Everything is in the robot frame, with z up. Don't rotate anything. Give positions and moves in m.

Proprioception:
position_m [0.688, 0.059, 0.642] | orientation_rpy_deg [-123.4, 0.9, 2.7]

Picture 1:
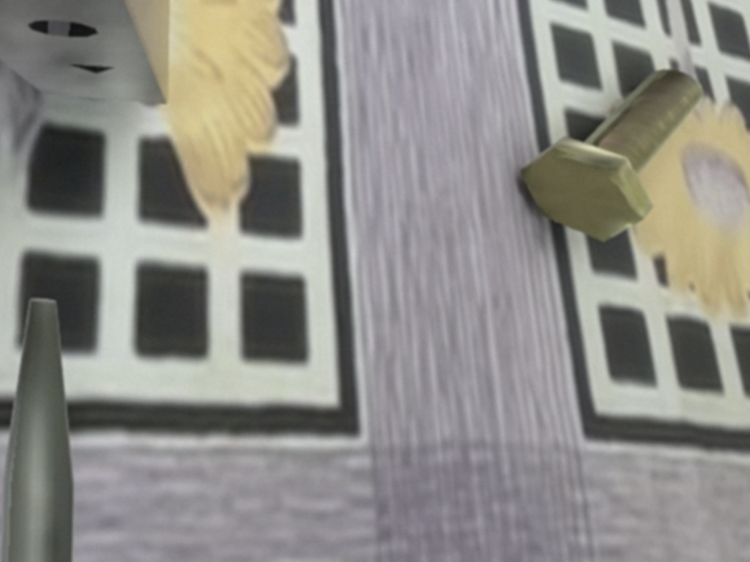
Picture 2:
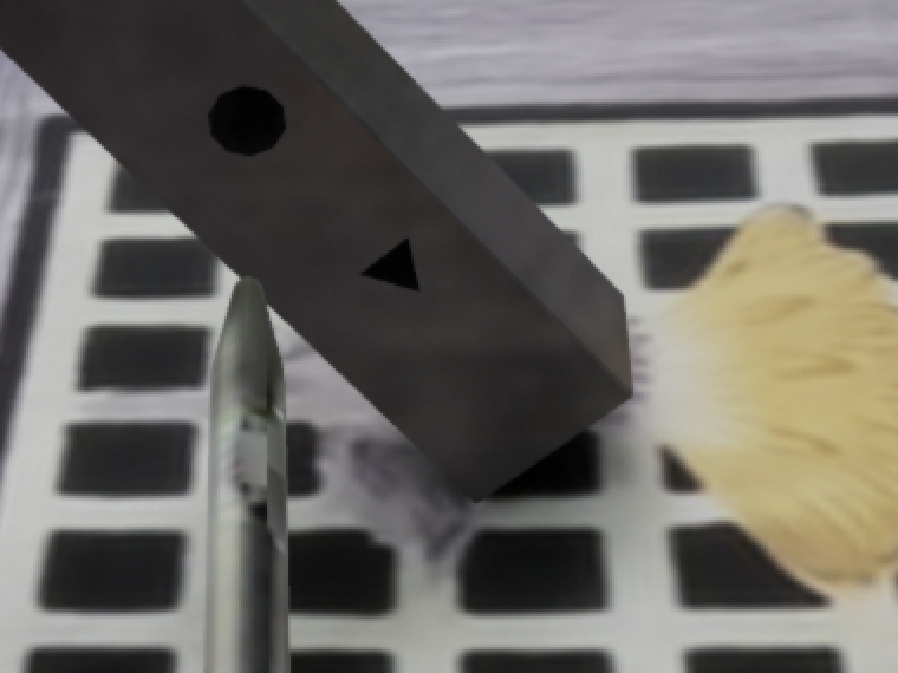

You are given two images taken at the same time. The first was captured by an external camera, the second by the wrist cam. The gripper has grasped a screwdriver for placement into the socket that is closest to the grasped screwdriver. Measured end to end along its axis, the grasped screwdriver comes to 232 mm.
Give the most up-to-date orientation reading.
[-123.4, 0.9, 2.7]
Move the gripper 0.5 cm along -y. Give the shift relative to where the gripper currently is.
[0.000, -0.005, 0.000]
